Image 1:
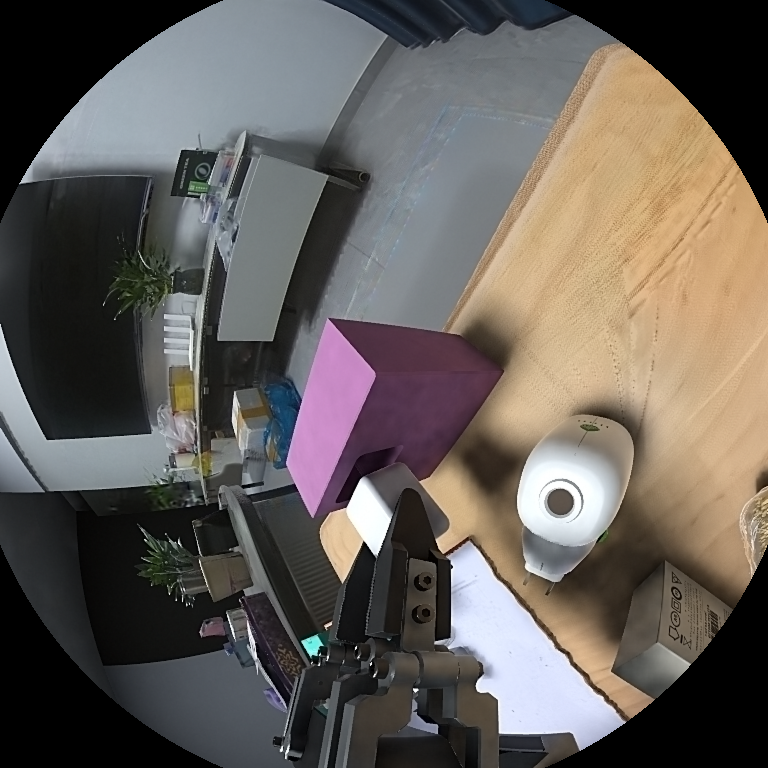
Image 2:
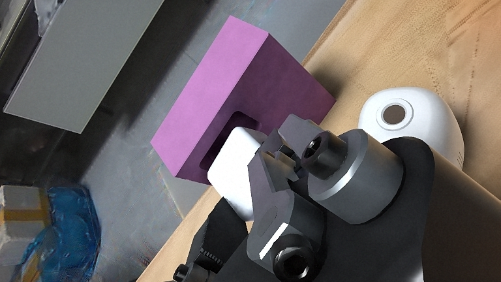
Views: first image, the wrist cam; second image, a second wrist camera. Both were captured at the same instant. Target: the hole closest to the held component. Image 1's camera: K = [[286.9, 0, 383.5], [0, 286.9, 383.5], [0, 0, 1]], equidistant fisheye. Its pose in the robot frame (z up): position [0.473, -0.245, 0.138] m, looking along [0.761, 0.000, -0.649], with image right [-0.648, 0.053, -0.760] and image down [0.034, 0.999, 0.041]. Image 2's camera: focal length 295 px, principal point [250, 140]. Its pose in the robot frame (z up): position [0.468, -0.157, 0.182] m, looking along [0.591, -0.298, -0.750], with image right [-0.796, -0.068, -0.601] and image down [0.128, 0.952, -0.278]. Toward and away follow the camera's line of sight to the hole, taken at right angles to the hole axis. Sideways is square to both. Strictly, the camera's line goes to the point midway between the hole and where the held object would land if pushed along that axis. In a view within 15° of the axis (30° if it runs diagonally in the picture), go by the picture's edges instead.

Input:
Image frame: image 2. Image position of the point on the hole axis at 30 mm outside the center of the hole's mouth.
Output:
[263, 176]
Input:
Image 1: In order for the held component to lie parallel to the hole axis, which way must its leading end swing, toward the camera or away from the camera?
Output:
Away
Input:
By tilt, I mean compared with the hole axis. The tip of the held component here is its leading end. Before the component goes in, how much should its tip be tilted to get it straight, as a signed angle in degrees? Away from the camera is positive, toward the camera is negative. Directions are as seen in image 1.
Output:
+4°
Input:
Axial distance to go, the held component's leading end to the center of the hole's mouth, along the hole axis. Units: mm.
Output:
3.5 mm
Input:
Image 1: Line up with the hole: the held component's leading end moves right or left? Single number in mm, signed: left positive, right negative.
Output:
-1.5
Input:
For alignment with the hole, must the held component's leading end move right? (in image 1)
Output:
Yes
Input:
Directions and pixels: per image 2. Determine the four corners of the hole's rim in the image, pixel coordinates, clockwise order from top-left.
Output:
[235, 108], [263, 124], [228, 176], [196, 167]
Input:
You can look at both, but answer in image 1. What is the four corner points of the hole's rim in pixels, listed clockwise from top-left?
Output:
[358, 455], [405, 443], [375, 491], [333, 504]
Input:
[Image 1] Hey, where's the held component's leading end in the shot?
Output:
[370, 485]
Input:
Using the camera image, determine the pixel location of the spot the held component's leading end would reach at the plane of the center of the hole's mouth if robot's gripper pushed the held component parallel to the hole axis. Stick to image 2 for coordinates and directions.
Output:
[229, 148]
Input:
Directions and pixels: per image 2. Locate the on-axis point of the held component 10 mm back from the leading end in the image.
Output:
[242, 162]
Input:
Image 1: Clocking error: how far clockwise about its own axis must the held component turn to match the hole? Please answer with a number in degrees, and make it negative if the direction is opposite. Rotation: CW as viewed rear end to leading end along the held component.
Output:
8
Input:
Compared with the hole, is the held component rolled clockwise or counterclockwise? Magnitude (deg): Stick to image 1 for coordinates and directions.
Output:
Counterclockwise, 8 degrees
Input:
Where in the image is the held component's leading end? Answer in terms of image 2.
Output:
[232, 151]
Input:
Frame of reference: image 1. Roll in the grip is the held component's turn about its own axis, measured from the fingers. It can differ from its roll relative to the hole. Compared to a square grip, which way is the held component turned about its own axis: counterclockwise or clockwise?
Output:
Counterclockwise
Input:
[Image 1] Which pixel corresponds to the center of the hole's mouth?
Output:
[368, 476]
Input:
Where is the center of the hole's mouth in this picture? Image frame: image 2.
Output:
[231, 145]
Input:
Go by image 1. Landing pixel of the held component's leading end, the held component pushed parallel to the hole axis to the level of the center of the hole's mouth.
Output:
[366, 479]
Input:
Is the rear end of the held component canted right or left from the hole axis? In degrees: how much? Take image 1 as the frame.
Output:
Right, 1 degree
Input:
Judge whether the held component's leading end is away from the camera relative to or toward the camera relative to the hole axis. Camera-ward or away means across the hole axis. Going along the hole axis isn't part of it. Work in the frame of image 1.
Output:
Away
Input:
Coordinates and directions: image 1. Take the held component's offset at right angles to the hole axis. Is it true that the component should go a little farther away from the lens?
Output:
No
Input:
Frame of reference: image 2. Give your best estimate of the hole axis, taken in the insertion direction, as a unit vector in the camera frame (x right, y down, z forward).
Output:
[-0.57, -0.51, 0.65]
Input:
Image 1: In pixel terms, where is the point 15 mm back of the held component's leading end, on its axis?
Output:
[388, 511]
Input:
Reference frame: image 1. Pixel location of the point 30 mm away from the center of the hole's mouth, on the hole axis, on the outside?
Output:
[405, 529]
